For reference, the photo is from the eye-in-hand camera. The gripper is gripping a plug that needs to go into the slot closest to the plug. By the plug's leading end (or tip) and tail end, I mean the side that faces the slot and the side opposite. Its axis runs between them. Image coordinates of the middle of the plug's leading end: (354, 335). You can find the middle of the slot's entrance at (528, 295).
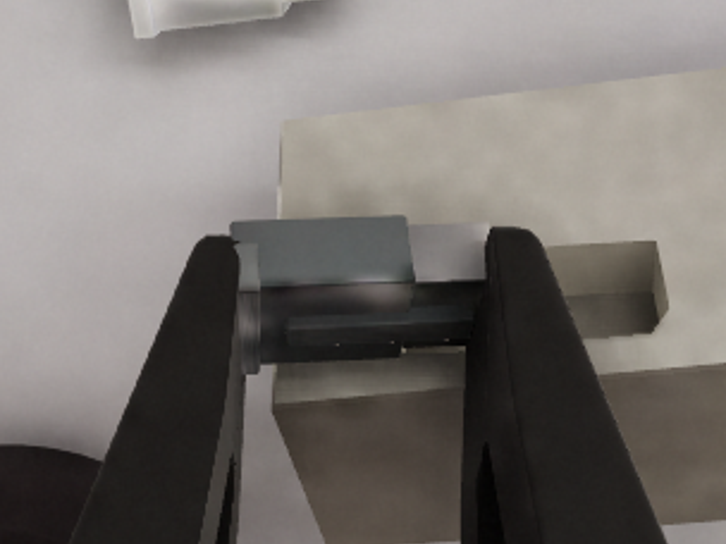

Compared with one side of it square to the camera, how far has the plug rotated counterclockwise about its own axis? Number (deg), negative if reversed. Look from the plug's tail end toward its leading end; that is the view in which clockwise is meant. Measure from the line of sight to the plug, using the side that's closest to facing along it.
12
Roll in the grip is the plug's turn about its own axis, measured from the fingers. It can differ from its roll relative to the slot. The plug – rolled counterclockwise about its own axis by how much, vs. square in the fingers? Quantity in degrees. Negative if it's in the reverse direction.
6
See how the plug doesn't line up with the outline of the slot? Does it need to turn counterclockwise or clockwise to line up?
clockwise
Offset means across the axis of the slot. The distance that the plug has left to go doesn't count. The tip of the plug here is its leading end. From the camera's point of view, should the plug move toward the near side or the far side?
Toward the far side.
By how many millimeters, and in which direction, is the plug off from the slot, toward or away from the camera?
3.5 mm toward the camera
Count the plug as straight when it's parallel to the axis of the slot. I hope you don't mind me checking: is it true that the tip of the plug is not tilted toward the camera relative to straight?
Yes
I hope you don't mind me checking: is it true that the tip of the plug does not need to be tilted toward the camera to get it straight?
No
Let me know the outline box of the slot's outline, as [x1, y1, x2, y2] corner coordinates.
[393, 235, 674, 357]
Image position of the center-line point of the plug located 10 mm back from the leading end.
(363, 266)
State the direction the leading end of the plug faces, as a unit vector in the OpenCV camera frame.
[-0.06, 0.53, 0.85]
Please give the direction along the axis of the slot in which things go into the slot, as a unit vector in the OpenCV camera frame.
[0.16, 0.58, 0.80]
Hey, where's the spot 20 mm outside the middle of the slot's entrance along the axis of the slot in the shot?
(515, 130)
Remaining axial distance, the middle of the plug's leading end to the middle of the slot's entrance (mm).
3.5 mm
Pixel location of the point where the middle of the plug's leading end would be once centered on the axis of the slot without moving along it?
(526, 270)
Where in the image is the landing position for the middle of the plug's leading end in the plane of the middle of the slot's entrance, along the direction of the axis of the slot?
(361, 359)
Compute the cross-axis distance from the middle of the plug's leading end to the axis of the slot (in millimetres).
14.9 mm
